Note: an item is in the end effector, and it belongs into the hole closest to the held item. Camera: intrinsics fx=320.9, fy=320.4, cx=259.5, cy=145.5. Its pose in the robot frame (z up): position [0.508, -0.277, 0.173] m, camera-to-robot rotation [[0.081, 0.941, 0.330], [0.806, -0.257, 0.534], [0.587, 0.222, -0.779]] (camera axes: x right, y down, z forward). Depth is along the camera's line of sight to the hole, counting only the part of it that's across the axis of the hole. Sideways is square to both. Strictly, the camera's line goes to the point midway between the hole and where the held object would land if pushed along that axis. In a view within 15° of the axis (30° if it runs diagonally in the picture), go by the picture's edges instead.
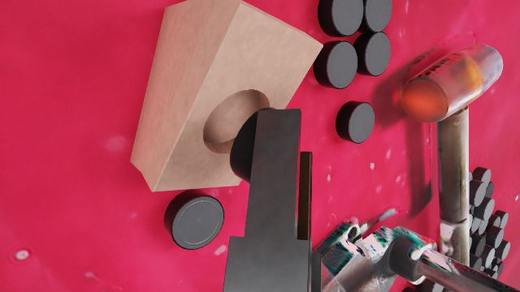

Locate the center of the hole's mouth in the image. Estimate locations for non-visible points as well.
(238, 123)
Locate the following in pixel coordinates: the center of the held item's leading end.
(254, 140)
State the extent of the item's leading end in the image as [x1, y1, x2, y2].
[228, 105, 276, 174]
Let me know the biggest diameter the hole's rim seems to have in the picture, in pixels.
78 px
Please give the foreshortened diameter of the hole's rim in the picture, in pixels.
49 px
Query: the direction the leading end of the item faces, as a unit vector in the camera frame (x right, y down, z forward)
[-0.79, -0.45, 0.42]
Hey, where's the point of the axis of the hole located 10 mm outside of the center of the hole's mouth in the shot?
(249, 136)
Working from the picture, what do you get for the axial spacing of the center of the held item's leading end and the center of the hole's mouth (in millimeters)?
13.8 mm
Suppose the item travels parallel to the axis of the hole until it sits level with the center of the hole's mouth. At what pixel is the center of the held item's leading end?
(237, 123)
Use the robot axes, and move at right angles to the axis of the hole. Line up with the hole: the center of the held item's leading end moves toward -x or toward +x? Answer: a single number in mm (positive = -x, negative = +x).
-0.2
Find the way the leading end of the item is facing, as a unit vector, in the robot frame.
[-0.35, -0.30, -0.89]
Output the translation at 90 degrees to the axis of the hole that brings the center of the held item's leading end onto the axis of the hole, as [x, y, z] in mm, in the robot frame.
[0.2, 0.1, -0.1]
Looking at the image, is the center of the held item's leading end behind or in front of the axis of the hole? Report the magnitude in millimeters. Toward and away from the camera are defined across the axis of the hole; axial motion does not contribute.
In front, 0.2 mm
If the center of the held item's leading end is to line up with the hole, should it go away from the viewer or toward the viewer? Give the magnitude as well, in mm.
Away, 0.2 mm
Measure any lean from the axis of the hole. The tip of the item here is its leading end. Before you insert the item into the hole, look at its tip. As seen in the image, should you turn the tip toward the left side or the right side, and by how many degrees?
The right side, 16 degrees
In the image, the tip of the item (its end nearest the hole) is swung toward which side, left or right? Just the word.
left
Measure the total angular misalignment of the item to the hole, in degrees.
18°
